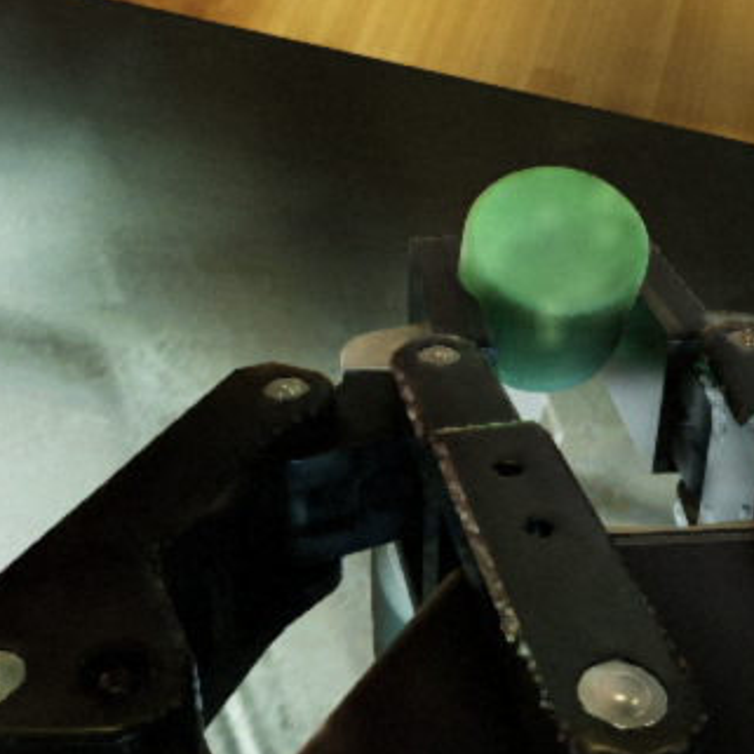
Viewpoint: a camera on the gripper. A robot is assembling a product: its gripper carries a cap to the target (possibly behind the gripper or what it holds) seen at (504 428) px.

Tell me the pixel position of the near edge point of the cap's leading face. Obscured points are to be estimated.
(517, 391)
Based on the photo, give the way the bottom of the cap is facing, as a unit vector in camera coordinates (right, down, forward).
[0.00, 0.52, 0.85]
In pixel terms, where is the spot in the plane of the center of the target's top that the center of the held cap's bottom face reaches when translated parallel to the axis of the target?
(512, 407)
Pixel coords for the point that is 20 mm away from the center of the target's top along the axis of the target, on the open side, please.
(517, 375)
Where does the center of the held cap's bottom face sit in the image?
(534, 321)
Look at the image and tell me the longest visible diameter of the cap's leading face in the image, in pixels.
164
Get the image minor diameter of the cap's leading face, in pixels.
137
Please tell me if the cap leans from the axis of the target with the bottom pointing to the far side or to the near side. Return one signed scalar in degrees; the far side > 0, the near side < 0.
-1
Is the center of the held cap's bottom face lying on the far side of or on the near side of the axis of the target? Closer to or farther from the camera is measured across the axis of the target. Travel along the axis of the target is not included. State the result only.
Far side
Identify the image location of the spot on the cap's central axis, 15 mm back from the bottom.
(549, 266)
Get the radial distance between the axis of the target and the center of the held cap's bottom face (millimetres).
4.4
